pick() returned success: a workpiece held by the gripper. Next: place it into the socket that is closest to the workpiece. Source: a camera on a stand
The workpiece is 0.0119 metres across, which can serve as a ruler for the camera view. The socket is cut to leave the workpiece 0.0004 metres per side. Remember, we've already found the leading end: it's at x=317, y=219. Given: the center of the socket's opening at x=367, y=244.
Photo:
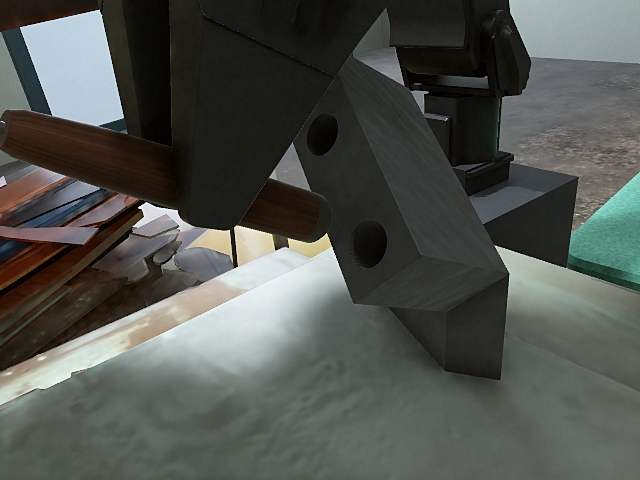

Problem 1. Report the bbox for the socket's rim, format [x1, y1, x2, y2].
[349, 219, 386, 268]
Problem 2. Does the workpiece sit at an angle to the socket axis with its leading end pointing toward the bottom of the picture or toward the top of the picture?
down
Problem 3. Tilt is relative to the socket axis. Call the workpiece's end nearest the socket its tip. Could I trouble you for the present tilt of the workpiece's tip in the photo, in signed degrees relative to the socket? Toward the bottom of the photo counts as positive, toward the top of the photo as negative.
+2°
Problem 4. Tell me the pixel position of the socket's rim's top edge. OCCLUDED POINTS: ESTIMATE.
x=372, y=220
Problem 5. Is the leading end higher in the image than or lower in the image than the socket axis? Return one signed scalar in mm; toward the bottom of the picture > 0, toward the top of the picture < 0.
-3.2
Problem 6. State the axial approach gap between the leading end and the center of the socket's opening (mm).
16.8 mm
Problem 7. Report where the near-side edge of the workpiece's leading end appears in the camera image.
x=334, y=223
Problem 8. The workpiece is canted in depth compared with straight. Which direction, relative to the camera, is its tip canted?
Away from the camera
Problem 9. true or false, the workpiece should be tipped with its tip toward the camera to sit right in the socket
true
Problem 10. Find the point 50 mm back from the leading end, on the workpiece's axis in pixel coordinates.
x=126, y=164
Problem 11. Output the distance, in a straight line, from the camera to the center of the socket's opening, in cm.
14.3 cm
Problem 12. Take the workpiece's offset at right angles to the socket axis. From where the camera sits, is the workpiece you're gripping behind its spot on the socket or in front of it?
Behind
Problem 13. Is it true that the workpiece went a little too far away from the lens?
Yes
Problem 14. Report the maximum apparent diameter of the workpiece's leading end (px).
47 px
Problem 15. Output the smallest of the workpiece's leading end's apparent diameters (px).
33 px
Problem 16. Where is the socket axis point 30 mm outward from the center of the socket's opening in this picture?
x=280, y=226
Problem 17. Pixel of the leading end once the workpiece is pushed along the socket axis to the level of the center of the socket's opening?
x=362, y=230
